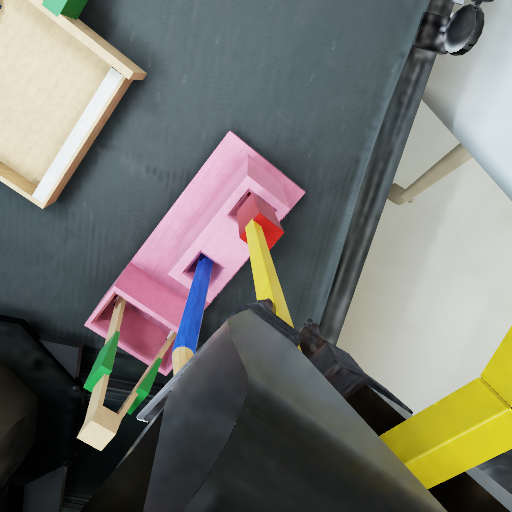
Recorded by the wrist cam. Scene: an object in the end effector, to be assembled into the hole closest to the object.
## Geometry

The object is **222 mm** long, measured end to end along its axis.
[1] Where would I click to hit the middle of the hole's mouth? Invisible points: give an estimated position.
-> (251, 213)
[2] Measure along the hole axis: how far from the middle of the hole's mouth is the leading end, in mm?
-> 12.9 mm
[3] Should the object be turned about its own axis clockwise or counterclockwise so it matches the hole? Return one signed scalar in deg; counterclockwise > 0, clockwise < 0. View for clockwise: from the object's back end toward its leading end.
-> 0
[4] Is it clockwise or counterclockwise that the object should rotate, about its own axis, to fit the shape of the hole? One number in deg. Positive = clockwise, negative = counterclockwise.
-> 0
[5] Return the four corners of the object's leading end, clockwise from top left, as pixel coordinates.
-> (252, 192), (272, 207), (256, 227), (236, 212)
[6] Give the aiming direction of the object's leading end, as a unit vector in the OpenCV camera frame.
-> [-0.06, -0.29, 0.95]
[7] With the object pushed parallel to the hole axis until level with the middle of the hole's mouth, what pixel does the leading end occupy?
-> (254, 204)
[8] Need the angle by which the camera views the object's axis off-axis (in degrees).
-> 12
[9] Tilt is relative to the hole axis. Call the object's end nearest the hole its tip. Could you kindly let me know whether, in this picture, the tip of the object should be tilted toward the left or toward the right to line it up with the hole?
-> The tip should be tilted toward the right.
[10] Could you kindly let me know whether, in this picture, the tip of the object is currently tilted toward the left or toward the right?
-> The tip is tilted toward the left.
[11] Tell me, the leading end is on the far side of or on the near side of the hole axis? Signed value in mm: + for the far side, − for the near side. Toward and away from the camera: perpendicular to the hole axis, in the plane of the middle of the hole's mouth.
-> -5.7
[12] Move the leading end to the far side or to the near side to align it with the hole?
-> Far side
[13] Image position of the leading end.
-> (254, 209)
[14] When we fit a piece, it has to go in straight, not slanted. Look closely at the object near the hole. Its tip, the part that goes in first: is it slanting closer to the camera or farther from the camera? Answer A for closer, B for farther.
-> B
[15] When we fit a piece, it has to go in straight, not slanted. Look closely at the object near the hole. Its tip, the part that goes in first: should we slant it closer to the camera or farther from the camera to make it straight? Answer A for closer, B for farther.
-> A
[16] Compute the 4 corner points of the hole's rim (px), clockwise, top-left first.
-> (248, 188), (276, 210), (254, 236), (227, 215)
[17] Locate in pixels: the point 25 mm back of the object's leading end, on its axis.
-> (257, 218)
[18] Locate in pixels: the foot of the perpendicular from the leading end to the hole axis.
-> (251, 219)
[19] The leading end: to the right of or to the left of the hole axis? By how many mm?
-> 1.6 mm right
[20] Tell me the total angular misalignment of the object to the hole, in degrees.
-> 5
